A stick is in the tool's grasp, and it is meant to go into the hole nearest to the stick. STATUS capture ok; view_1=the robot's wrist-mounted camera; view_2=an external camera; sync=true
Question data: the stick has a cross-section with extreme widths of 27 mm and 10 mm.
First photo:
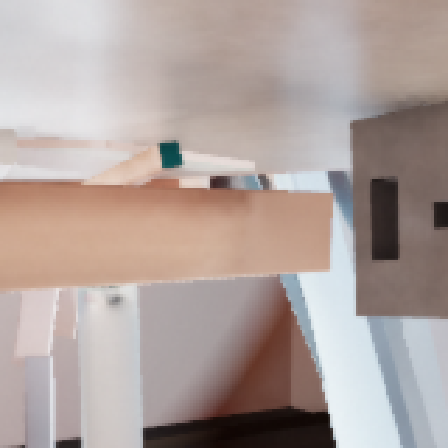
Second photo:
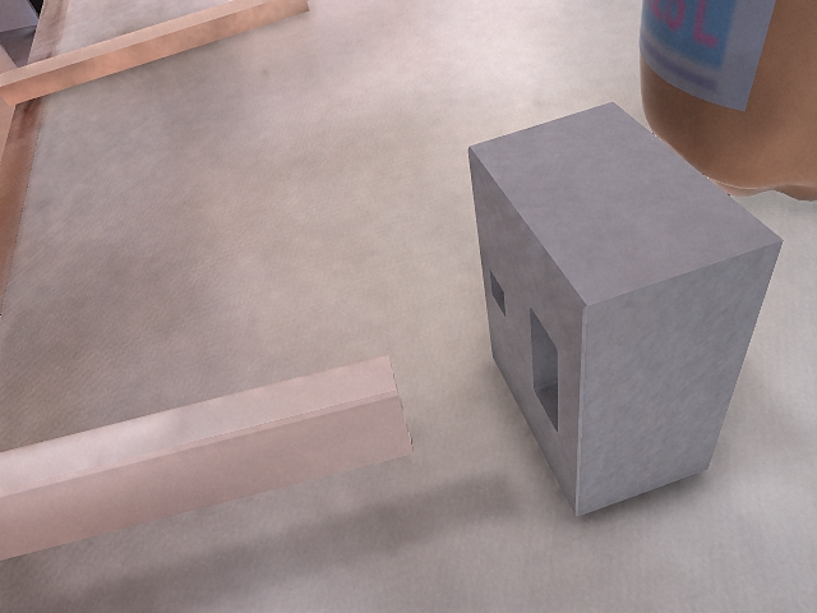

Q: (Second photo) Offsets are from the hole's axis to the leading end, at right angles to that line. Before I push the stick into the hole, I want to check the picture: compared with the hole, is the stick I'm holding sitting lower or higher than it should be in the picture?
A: higher
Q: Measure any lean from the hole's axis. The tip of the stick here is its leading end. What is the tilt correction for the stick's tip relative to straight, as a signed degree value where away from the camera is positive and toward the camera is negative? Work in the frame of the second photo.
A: +2°
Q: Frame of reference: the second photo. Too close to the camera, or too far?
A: Too close.
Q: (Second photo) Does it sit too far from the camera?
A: No.
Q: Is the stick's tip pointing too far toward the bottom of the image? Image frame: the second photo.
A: Yes
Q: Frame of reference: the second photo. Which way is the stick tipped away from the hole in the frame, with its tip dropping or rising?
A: dropping
